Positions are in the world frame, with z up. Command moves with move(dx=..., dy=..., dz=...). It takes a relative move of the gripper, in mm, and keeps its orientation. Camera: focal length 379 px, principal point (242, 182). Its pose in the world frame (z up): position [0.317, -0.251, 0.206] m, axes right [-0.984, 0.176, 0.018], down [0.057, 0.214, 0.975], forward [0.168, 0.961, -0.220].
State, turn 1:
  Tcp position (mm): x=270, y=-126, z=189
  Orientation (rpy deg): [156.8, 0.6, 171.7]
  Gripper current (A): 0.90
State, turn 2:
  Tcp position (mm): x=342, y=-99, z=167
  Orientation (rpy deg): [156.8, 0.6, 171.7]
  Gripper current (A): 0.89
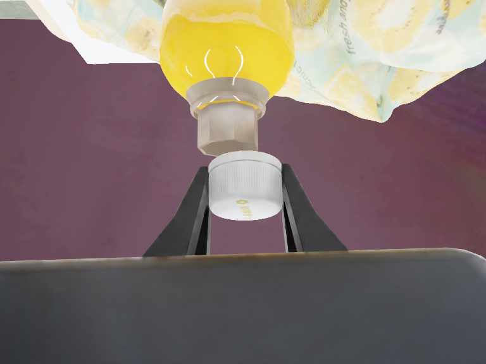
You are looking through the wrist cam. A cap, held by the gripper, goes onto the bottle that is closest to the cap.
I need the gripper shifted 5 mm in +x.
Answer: move(dx=5, dy=0, dz=0)
